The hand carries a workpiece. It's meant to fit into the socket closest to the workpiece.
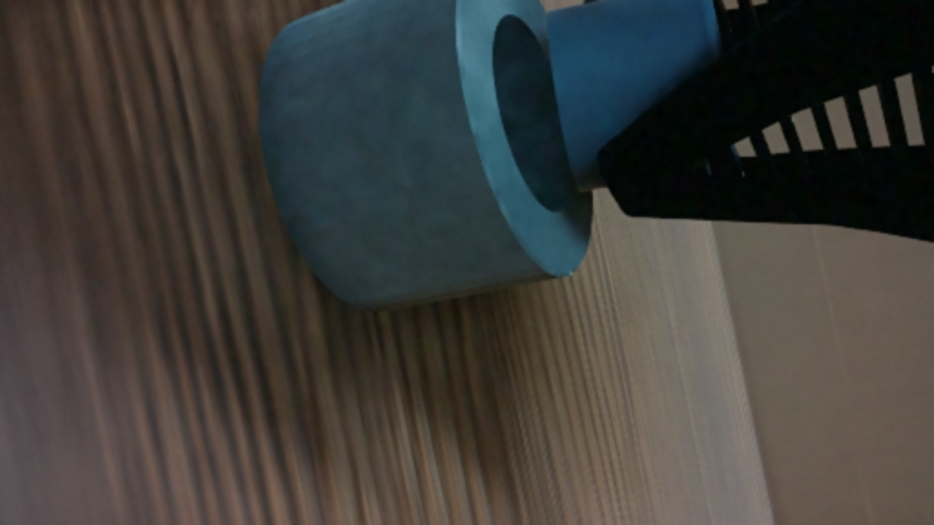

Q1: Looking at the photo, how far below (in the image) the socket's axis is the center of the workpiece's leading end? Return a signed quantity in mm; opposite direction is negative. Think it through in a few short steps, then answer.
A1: Leading end at [565, 102], socket at [536, 114]
Gap along the axis ≈ 6.3 mm
Pushed straight in, it lands at [532, 112]
Its miss has a component of 3.1 px up in the image
Scale that way ≈ 5.56 px/mm
Offset = 3.1 / 5.56 = 0.6 mm
Final answer: -0.6
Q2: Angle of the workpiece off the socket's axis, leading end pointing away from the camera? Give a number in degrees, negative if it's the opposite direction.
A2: -12
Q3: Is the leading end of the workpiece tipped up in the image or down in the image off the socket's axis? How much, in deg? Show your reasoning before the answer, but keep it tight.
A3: Leading end at [565, 102]
20 mm back along its center line: [679, 80]
If it were straight, that would be at [676, 71]
The difference has a component of 9.6 px down in the image
At about 5.93 px/mm, that's 9.6 / 5.93 = 1.6 mm
Its tail end leans asin(1.6 / 20) = 5° that way, so its leading end points up in the image
Final answer: 5° up
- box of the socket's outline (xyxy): [492, 15, 572, 212]
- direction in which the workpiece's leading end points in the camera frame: [-0.96, 0.15, 0.22]
